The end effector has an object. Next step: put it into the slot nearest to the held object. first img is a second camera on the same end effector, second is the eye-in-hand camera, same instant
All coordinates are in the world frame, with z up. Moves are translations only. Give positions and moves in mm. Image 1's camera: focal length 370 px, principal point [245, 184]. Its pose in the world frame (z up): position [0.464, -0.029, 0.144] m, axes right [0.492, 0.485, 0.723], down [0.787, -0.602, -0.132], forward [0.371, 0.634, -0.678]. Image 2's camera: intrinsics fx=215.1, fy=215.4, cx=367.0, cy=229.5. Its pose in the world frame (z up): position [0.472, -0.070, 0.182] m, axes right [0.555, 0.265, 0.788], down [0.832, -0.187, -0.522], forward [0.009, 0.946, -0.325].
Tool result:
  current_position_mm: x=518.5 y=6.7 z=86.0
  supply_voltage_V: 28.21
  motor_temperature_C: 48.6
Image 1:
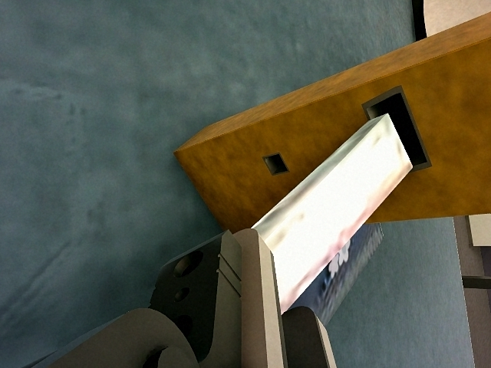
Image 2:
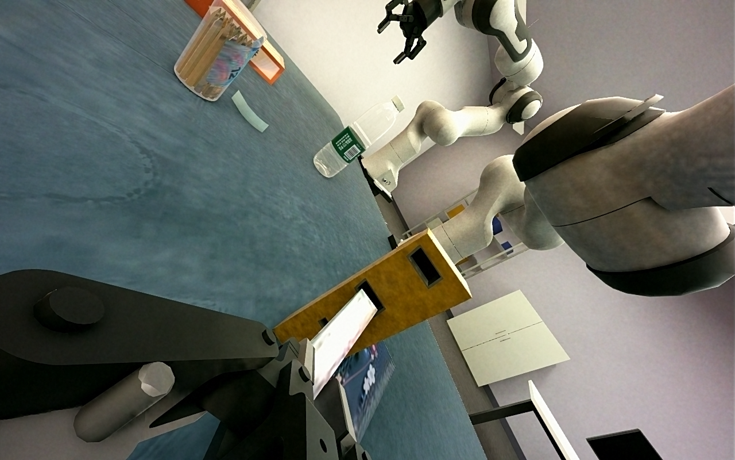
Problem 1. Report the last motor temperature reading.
48.6 C

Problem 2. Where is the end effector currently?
x=518.5 y=6.7 z=86.0
